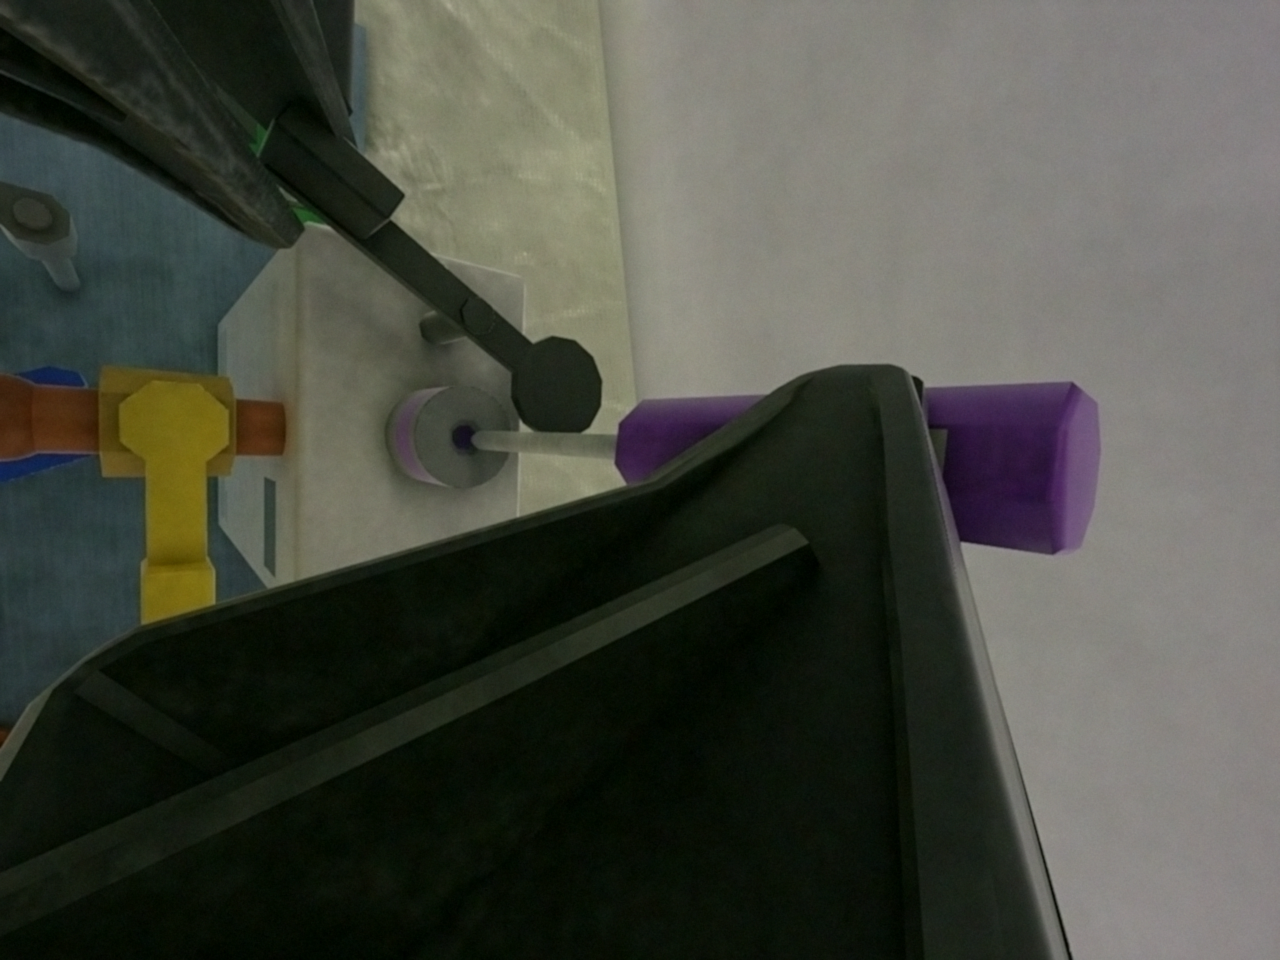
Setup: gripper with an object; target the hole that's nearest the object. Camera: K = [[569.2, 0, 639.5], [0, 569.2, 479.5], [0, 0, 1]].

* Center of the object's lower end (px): [475, 439]
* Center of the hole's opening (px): [466, 437]
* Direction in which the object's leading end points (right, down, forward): [-0.67, -0.08, 0.74]
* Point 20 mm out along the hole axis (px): [501, 439]
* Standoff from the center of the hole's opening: 0.9 mm
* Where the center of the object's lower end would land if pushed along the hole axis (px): [473, 439]
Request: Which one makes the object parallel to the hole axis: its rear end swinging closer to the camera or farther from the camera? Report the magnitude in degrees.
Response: Closer, 1°
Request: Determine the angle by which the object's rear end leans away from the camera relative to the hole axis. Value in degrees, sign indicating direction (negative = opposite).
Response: +1
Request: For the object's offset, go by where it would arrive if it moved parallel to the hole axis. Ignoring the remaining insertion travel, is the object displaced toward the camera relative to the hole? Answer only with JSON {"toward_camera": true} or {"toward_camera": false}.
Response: {"toward_camera": false}
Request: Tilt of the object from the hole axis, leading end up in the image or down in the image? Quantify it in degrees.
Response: 0°
